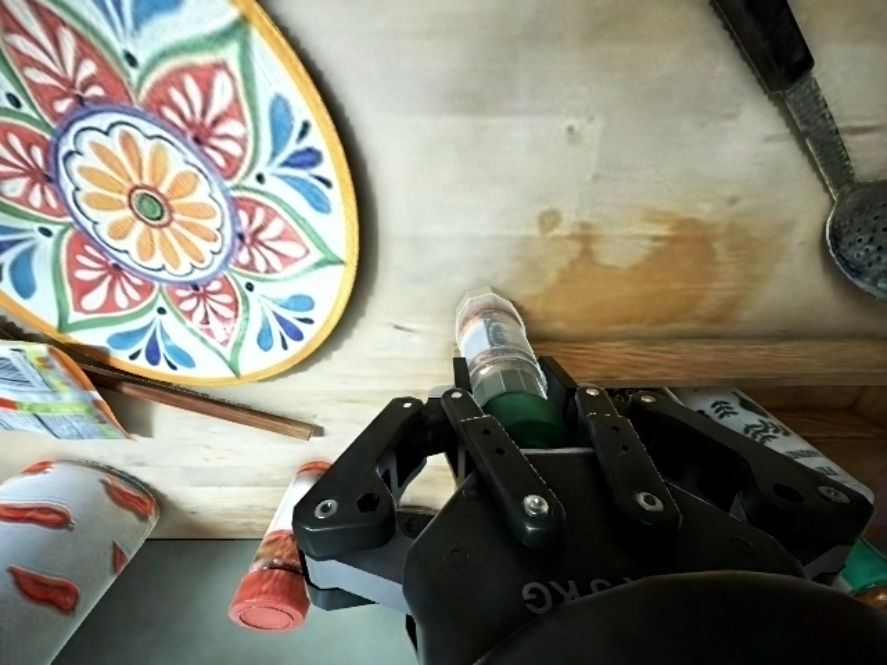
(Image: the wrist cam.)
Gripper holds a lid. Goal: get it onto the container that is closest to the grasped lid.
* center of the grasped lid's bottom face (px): (515, 426)
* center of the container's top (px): (513, 418)
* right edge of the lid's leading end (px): (560, 416)
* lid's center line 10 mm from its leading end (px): (520, 445)
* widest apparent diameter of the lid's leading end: 91 px
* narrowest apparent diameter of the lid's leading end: 63 px
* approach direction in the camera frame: [-0.01, -0.48, 0.87]
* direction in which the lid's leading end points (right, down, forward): [0.00, -0.50, 0.87]
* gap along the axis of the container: 3 mm
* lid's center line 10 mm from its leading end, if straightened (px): (520, 444)
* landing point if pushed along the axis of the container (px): (513, 422)

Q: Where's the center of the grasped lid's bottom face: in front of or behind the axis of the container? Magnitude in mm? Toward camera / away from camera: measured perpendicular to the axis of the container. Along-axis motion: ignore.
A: 2 mm behind
